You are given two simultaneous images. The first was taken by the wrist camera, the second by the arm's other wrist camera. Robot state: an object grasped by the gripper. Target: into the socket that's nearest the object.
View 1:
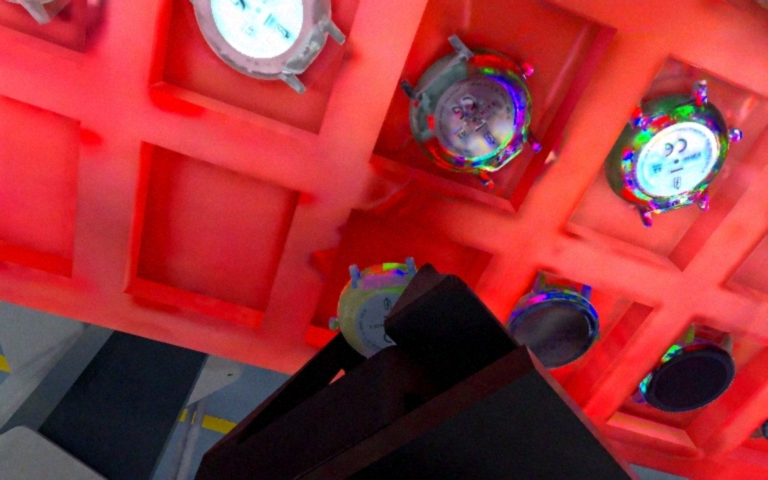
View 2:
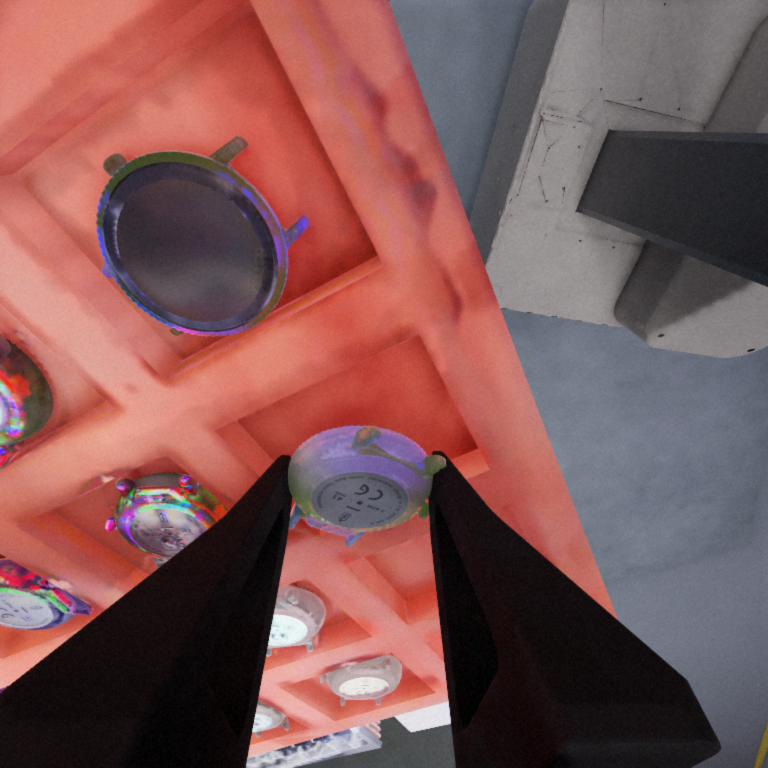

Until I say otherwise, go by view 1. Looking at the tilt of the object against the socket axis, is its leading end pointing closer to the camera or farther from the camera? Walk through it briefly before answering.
Leading end at (392, 309)
10 mm back along its center line: (391, 323)
If it were straight, that would be at (392, 326)
The difference has a component of 2.6 px closer to the camera
At about 2.09 px/mm, that's 2.6 / 2.09 = 1.2 mm
Its back end leans asin(1.2 / 10) = 7° that way, so its leading end points farther from the camera
Answer: Farther

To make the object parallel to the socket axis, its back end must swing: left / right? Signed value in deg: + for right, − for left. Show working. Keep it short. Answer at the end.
Leading end at (392, 309)
10 mm back along its center line: (391, 323)
If it were straight, that would be at (392, 326)
The difference has a component of 1.3 px left
At about 2.64 px/mm, that's 1.3 / 2.64 = 0.5 mm
Its back end leans asin(0.5 / 10) = 3° that way, so its leading end points right
Answer: +3

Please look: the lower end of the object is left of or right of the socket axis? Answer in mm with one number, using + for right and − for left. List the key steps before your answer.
Leading end at (392, 309), socket at (393, 299)
Gap along the axis ≈ 7.5 mm
Pushed straight in, it lands at (391, 298)
Its miss has a component of 1.9 px left
Scale that way ≈ 2.42 px/mm
Offset = 1.9 / 2.42 = 0.8 mm
Answer: -0.8
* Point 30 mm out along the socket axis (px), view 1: (396, 349)
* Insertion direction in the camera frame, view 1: [-0.01, -0.48, 0.88]
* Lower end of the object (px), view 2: (361, 470)
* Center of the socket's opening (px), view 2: (360, 451)
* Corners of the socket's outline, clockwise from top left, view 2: (213, 430), (417, 330), (490, 470), (319, 537)
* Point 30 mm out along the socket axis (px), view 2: (360, 531)
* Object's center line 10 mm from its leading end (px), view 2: (360, 499)
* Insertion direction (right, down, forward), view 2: [-0.05, -0.54, 0.84]
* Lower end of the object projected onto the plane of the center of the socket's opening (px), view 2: (361, 453)
